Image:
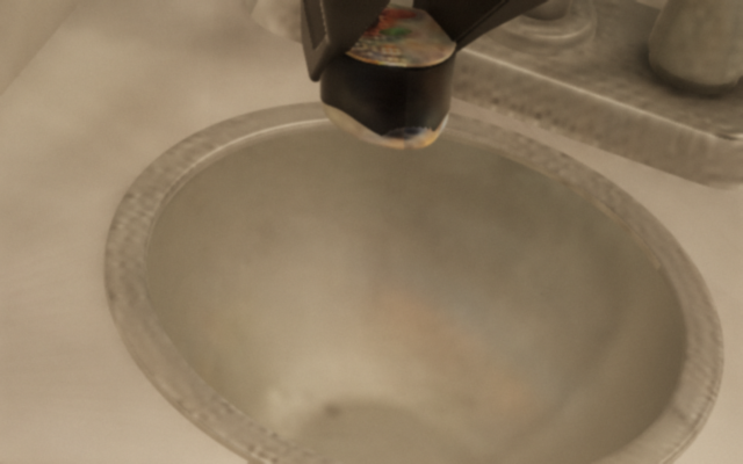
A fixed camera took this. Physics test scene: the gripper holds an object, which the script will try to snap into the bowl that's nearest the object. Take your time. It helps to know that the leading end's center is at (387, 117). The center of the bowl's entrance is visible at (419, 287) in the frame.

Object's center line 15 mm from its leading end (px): (395, 64)
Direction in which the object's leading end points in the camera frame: [-0.14, 0.84, 0.53]
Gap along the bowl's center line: 47.0 mm
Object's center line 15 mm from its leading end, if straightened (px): (398, 68)
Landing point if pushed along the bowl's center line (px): (353, 262)
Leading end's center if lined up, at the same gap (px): (455, 142)
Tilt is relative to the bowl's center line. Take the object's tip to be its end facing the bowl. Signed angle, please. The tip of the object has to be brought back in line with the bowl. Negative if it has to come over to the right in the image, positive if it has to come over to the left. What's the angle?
3°
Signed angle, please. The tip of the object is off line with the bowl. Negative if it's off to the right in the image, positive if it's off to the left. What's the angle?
-3°
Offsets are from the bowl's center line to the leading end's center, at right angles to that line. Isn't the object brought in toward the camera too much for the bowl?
No
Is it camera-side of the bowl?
No.
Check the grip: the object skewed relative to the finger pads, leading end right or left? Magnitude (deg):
0°
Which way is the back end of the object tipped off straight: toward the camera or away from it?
The back end is tipped away from the camera.
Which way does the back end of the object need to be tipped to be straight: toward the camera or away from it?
The back end needs to be tipped toward the camera.
